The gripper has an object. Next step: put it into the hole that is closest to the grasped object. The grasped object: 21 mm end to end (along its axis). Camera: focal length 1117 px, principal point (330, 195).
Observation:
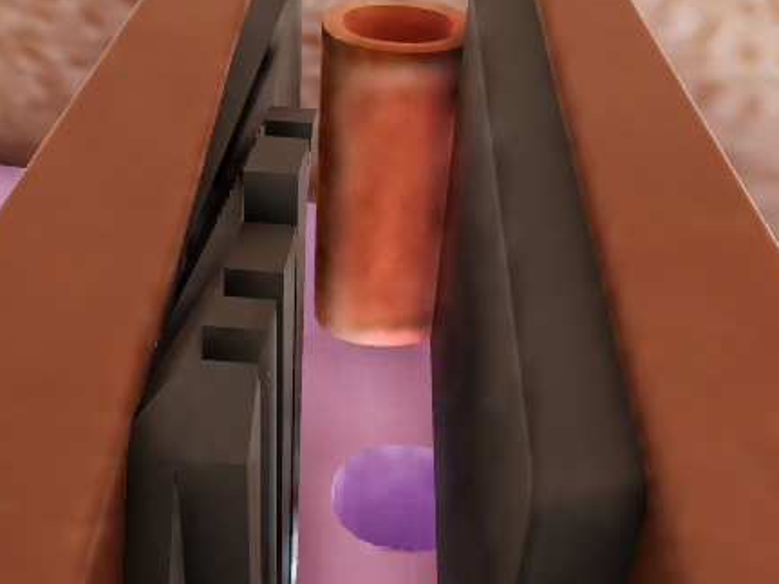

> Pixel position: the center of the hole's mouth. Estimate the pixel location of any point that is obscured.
(406, 495)

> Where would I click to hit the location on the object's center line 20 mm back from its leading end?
(398, 33)

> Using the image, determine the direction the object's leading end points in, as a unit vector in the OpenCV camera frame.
[-0.03, 0.83, 0.55]

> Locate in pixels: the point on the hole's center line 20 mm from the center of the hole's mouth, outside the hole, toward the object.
(430, 283)

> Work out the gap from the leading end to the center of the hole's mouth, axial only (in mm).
13 mm

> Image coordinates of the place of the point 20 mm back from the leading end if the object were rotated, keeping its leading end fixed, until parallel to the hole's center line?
(398, 47)

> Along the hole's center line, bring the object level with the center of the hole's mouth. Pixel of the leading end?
(368, 436)

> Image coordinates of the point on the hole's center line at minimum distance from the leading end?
(420, 368)

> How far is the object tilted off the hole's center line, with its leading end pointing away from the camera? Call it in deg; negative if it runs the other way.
-5

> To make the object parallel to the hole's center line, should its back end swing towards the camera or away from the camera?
Towards

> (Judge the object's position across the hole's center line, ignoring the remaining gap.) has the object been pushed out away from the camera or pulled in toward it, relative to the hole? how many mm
pushed out away from the camera, 5 mm

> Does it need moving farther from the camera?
No.

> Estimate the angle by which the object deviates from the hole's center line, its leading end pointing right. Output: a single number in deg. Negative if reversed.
0
